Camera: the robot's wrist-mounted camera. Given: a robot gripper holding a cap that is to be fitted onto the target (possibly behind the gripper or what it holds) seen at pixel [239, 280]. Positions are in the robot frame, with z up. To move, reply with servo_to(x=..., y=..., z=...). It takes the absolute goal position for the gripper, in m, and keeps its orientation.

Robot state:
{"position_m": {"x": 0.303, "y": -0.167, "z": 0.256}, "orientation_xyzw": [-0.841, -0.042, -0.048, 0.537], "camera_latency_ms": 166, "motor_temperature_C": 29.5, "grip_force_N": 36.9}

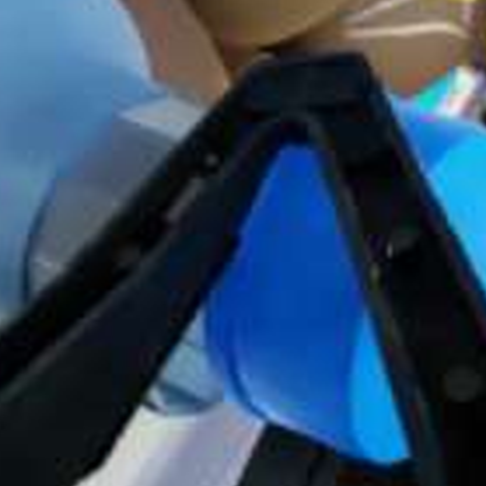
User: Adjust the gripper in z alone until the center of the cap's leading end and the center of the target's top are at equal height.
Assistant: servo_to(x=0.303, y=-0.167, z=0.250)
